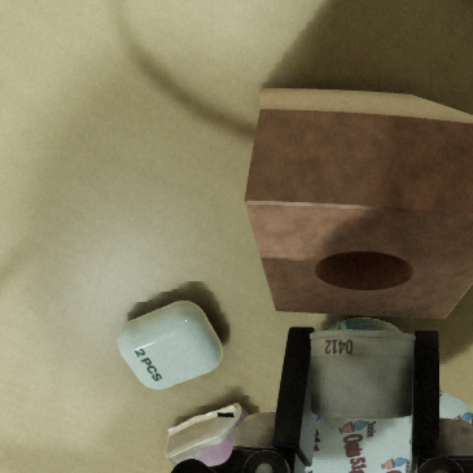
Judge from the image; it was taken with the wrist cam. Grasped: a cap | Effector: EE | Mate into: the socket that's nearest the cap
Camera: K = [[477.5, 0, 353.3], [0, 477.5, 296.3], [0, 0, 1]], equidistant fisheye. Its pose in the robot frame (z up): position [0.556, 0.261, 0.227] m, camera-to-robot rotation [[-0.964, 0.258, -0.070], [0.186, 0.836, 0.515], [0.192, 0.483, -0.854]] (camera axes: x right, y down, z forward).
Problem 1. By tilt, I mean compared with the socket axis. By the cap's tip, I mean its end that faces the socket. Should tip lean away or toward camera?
away
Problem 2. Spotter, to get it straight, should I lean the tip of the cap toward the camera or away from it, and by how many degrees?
Away from the camera, 9°
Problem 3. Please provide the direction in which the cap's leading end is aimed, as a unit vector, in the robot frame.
[-0.30, -0.72, -0.63]
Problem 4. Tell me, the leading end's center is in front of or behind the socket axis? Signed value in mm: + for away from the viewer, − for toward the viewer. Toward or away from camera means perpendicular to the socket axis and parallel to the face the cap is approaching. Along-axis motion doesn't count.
-10.7
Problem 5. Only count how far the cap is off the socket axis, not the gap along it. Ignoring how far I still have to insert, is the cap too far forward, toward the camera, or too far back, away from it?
It's too far forward.
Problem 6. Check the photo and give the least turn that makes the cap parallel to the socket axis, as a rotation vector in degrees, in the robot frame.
[9, -2, -2]
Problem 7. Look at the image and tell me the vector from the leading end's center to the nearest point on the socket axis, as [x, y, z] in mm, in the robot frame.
[0.6, 8.2, -6.9]
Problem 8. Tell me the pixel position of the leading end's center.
(364, 336)
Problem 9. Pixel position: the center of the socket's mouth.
(364, 272)
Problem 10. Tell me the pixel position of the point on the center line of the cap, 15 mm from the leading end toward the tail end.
(362, 387)
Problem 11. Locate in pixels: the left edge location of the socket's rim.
(314, 271)
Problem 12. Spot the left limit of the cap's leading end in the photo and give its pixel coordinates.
(309, 334)
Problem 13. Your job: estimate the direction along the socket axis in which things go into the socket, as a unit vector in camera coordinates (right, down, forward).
[0.03, -0.94, 0.34]
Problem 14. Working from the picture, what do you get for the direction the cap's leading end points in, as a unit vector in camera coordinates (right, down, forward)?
[0.03, -0.98, 0.19]
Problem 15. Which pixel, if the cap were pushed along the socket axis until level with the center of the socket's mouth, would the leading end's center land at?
(365, 259)
